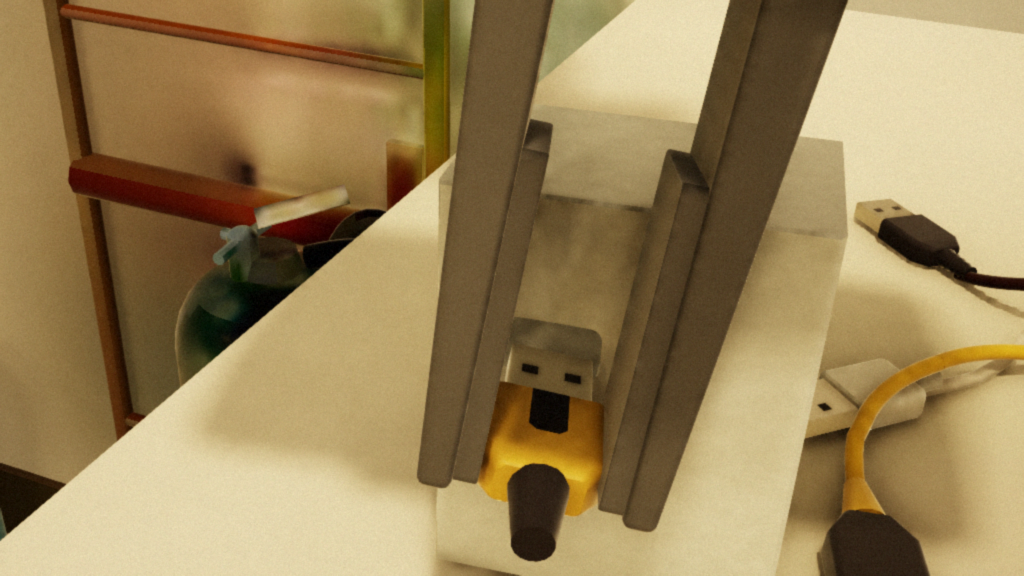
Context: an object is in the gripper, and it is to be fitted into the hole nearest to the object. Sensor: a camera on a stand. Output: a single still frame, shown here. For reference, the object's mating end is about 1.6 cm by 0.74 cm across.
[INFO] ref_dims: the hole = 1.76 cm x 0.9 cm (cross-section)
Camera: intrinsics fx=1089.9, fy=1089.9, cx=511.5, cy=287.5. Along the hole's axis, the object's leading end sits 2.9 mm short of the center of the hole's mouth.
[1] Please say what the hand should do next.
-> Swing the object's tail end 8.5° to the left and 4.0° away from the viewer, pivoting on its leading end. Turn it 9.7° anticlockwise, as seen from its tail end. Move the object 2 mm to the left. Then slide it straight in.
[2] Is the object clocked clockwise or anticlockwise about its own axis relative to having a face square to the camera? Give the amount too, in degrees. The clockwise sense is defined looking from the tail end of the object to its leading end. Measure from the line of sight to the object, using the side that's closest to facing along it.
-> 8.7° clockwise
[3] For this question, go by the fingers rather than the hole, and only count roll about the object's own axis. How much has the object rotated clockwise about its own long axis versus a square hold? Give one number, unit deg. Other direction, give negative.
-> 1.4
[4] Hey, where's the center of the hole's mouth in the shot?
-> [541, 347]
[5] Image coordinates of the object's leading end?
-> [549, 363]
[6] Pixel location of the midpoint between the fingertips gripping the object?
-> [540, 458]
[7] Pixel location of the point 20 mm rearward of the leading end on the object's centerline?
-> [542, 445]
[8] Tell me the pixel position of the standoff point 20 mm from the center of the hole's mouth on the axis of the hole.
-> [509, 425]
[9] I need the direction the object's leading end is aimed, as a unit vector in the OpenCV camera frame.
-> [0.08, -0.47, 0.88]
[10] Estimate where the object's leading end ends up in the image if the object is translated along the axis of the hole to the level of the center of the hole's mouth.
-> [554, 353]
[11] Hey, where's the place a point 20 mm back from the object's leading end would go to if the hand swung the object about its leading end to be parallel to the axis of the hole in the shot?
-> [517, 445]
